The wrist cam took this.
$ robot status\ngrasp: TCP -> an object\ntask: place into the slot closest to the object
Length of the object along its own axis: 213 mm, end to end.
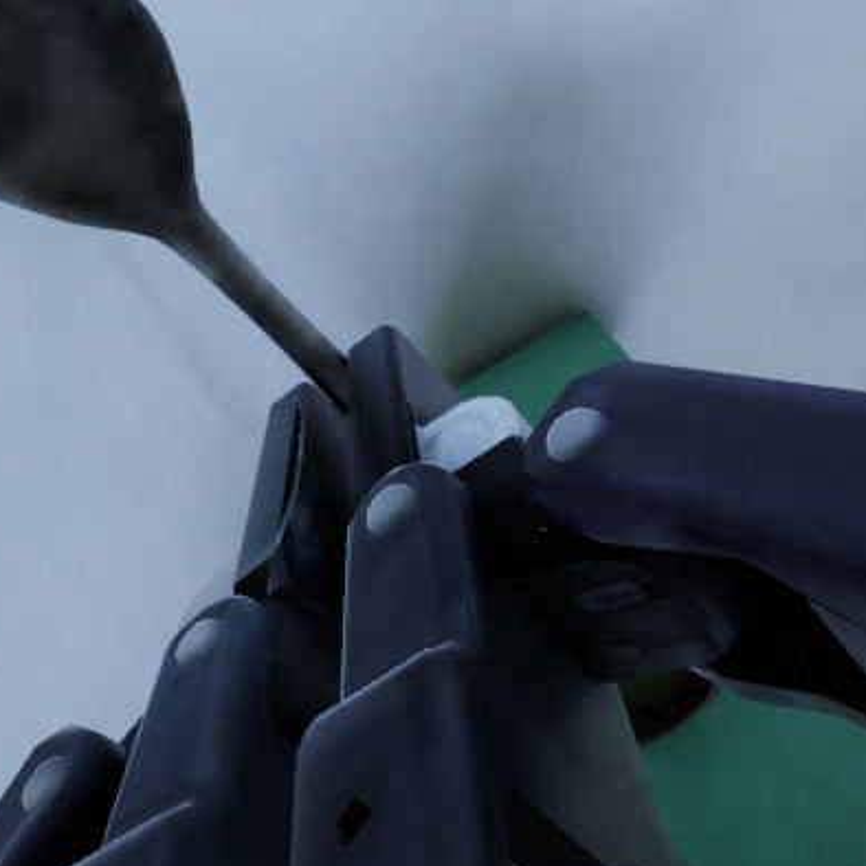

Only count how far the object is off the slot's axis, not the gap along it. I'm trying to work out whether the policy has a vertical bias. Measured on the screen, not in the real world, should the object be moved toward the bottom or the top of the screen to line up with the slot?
Bottom
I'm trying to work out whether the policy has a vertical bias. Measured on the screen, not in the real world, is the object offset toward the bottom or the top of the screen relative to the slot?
Top
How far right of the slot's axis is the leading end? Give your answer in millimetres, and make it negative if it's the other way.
2.8
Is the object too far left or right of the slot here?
right
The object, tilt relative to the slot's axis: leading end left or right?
Right
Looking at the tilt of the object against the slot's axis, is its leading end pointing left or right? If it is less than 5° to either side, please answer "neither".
Right
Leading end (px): [666, 698]
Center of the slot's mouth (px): [656, 712]
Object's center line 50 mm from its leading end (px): [531, 565]
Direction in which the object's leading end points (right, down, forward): [0.60, 0.66, 0.45]
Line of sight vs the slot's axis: 29°
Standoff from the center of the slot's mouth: 0.8 mm
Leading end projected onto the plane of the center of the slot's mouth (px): [668, 700]
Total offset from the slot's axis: 3.3 mm
